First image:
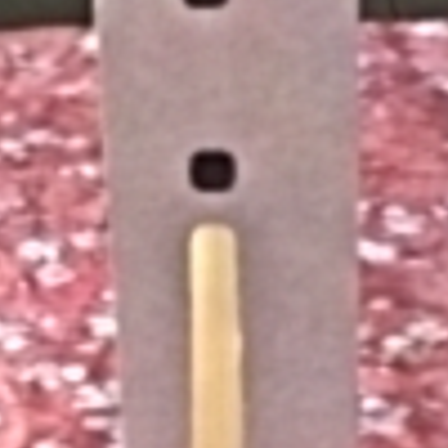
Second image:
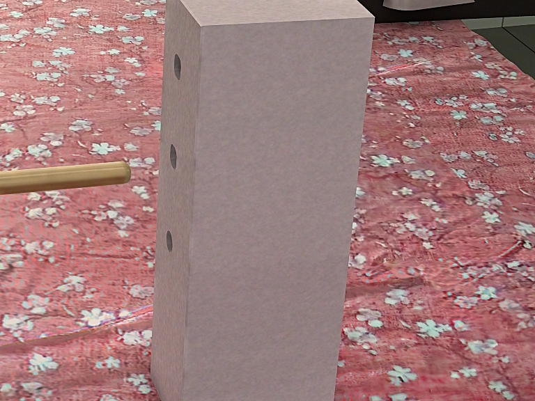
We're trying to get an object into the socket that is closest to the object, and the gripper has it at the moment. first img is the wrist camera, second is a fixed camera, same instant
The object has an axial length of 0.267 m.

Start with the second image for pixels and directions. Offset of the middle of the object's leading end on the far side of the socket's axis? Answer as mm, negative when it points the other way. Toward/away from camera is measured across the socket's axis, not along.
2
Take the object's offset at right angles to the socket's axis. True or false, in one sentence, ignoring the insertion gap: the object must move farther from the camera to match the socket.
False, it must not move farther from the camera.
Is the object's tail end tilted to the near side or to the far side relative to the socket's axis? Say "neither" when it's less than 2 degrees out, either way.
neither
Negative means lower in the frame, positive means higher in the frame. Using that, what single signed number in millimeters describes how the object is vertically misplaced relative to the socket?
-4 mm
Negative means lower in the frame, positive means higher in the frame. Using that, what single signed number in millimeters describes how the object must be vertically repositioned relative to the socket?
+4 mm
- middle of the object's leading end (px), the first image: [213, 237]
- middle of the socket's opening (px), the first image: [212, 171]
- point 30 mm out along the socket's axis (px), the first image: [211, 262]
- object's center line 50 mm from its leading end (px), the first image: [217, 411]
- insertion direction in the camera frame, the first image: [0.09, -0.54, 0.84]
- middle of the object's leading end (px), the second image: [130, 172]
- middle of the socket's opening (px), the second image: [173, 156]
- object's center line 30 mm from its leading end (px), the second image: [40, 179]
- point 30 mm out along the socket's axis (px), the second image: [84, 163]
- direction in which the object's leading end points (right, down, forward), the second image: [0.94, -0.09, 0.33]
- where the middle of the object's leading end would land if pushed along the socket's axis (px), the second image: [172, 168]
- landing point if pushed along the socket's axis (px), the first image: [214, 194]
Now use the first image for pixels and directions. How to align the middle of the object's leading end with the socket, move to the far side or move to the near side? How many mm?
near side, 4 mm
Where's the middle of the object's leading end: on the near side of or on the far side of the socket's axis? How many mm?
far side, 4 mm
